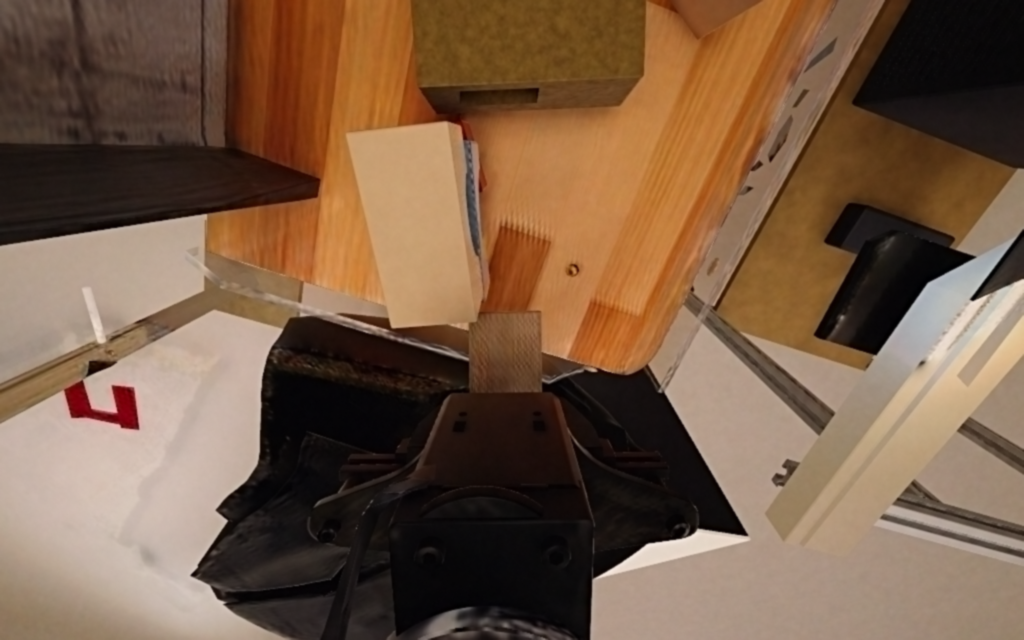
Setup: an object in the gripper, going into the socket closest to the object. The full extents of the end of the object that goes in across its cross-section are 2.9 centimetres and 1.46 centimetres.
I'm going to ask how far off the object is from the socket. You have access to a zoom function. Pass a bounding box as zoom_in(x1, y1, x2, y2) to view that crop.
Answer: zoom_in(250, 0, 760, 510)
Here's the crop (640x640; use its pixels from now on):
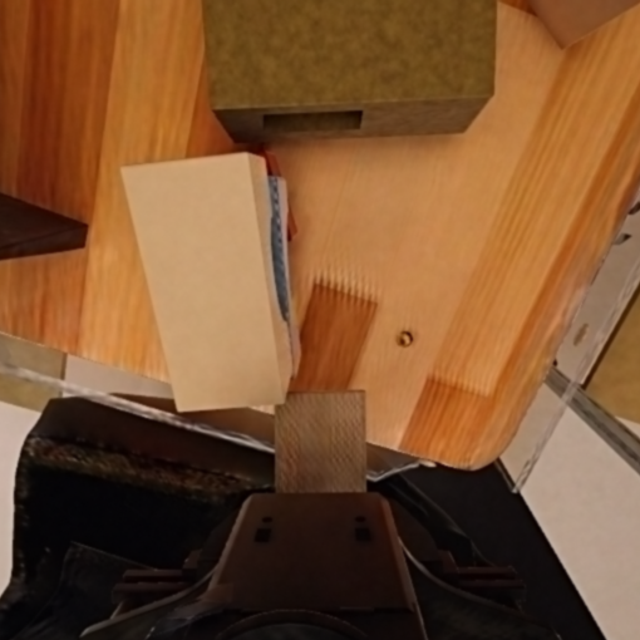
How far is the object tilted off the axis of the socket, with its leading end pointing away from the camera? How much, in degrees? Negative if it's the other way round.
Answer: +9
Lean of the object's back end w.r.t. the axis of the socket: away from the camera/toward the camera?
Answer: Toward
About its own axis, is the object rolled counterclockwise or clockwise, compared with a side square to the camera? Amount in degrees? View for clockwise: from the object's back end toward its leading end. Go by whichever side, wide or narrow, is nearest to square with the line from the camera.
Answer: Counterclockwise, 1 degree
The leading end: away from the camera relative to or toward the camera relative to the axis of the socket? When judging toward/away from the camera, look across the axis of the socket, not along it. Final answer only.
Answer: Toward
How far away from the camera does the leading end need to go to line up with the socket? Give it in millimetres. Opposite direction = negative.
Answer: +6.6
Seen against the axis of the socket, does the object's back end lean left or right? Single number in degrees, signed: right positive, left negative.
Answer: -1
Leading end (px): (320, 390)
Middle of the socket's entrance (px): (310, 122)
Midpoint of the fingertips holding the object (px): (321, 523)
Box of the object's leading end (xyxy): [273, 389, 365, 391]
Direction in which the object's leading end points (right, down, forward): [-0.02, -1.00, -0.04]
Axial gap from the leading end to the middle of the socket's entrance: 83.1 mm
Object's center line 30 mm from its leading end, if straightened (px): (323, 476)
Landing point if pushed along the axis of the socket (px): (309, 114)
